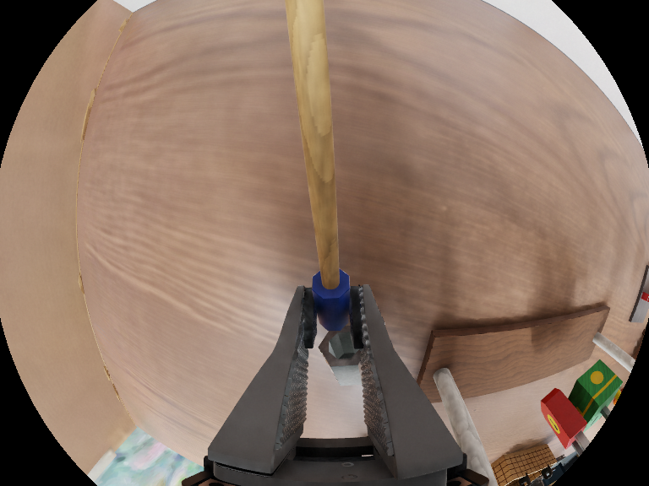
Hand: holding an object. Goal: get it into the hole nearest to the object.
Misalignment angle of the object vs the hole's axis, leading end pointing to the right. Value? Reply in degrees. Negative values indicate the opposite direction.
-5

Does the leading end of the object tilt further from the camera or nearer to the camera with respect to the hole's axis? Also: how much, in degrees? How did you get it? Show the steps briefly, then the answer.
If it were straight, the object would be seen about 32° from end-on
It's seen about 24° from end-on
Its tail end leans 32 - 24 = 8° nearer to the camera, so its leading end points further from the camera
Answer: further, 8°

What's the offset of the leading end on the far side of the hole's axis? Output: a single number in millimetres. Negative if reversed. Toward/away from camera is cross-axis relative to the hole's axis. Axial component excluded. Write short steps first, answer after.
Leading end at [333, 318], hole at [343, 345]
Gap along the axis ≈ 13.5 mm
Pushed straight in, it lands at [337, 329]
Its miss has a component of 16.6 px further from the camera
Scale that way ≈ 1.55 px/mm
Offset = 16.6 / 1.55 = 10.7 mm
Answer: 10.7

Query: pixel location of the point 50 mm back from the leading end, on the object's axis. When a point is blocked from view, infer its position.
[328, 260]

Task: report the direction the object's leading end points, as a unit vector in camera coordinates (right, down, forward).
[0.07, 0.67, 0.74]
